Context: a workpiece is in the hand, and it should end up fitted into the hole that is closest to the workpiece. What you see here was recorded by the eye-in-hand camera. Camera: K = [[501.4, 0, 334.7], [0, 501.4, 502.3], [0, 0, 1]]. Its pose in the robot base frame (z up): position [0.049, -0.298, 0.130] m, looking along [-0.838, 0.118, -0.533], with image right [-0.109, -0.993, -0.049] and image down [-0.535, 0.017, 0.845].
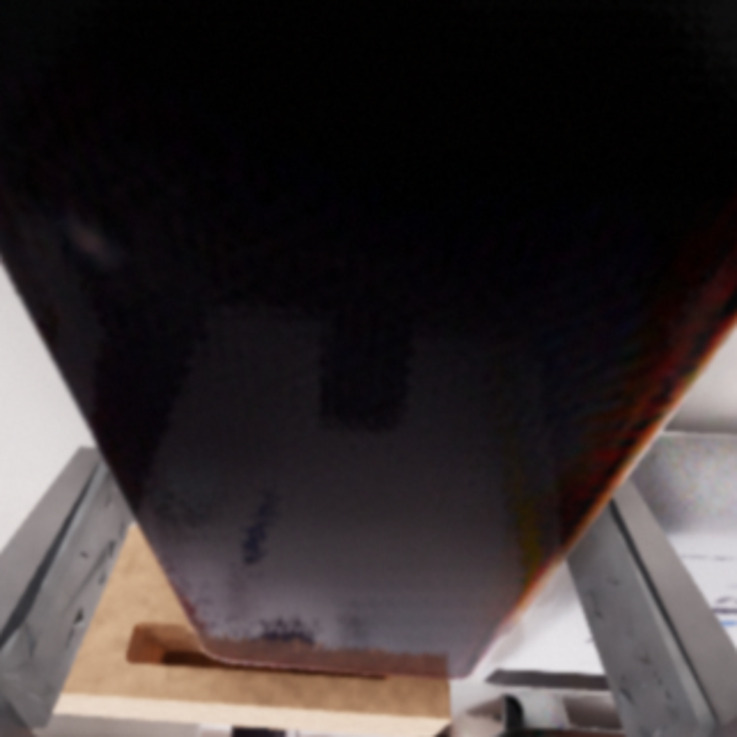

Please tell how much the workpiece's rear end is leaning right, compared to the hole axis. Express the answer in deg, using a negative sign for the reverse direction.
2

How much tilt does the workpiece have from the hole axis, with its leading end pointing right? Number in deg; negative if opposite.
-2

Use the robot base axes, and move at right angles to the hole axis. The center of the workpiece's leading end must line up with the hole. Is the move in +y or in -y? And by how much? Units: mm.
+y, 24.4 mm

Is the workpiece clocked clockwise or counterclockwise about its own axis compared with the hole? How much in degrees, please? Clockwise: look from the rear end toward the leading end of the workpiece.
Clockwise, 1°

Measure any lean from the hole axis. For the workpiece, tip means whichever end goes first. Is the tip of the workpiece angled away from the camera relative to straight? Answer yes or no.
no

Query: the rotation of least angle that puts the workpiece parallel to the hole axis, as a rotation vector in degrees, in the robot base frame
[0, -4, 1]

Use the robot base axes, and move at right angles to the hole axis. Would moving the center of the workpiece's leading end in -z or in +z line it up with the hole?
-z

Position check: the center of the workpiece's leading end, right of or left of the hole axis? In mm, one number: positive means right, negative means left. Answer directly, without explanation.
22.7

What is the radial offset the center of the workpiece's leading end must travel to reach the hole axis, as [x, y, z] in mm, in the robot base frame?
[2.6, 24.4, -2.1]

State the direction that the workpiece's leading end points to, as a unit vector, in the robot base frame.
[-0.99, 0.12, 0.08]

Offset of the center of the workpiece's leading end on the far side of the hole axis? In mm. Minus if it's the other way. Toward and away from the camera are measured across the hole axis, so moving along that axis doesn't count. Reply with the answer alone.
-9.5

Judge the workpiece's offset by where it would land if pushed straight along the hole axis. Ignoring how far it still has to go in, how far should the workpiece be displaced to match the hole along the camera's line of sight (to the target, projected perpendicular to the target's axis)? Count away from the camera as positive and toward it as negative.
+9.5 mm

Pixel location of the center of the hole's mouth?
x=260, y=650

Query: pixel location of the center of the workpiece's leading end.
x=340, y=659

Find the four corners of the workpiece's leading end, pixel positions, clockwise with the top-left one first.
x=229, y=636, x=455, y=654, x=457, y=683, x=223, y=664

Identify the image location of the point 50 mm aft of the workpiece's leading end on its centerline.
x=347, y=579

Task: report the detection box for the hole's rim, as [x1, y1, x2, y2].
[123, 621, 393, 680]

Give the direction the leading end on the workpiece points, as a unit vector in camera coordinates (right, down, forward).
[-0.02, 0.60, 0.80]

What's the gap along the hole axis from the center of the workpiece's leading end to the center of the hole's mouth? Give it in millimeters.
2.0 mm

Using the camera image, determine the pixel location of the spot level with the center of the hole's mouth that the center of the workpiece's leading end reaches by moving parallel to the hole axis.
x=340, y=661

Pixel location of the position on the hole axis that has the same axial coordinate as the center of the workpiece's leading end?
x=259, y=648
